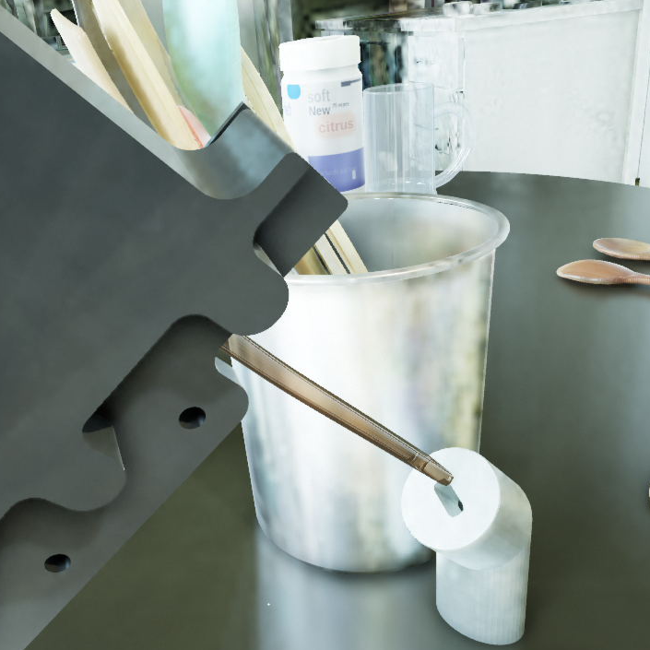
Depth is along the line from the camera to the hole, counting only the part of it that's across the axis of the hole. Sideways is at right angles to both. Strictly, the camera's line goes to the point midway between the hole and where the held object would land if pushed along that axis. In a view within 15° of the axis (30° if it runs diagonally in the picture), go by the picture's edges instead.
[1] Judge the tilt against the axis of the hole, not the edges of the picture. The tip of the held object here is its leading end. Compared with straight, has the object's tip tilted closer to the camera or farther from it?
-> Farther from the camera.

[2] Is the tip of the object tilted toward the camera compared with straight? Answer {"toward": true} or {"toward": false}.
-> {"toward": false}

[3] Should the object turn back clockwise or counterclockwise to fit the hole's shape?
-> clockwise

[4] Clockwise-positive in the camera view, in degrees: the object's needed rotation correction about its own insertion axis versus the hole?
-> 17°

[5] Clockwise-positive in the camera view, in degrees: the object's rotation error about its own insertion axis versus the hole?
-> -17°

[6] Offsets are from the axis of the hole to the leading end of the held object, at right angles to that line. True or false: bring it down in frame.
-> True

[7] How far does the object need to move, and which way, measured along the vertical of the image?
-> 6.2 mm toward the bottom

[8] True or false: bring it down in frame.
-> True

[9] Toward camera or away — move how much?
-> 9.0 mm toward the camera.

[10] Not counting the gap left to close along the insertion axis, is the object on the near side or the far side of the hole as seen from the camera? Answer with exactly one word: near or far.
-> far
